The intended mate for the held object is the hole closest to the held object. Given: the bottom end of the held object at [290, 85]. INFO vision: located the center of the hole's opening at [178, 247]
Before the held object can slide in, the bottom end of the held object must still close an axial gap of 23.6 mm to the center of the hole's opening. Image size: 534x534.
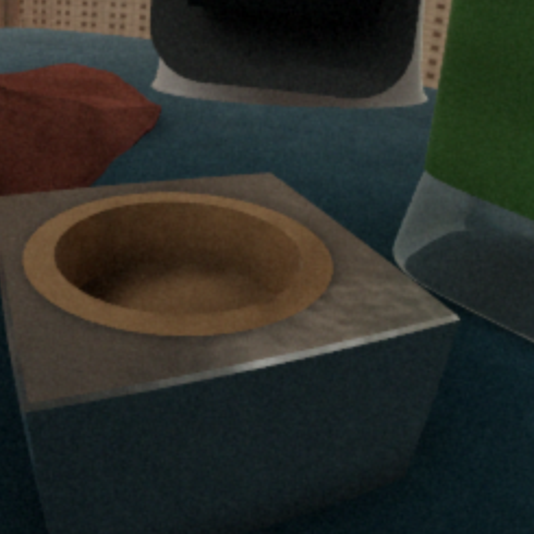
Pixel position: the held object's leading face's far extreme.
[282, 71]
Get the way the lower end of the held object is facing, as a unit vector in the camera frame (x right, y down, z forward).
[-0.02, 0.91, 0.41]
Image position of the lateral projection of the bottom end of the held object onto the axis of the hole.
[188, 74]
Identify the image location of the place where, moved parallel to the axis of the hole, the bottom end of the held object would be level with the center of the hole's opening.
[270, 260]
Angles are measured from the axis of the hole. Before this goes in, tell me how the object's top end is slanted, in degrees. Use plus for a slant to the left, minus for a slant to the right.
+4°
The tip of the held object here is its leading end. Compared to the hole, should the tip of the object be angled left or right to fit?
Left.
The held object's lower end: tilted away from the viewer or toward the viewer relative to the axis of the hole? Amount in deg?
toward, 3°
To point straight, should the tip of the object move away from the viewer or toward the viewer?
away
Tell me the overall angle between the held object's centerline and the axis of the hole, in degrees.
5°
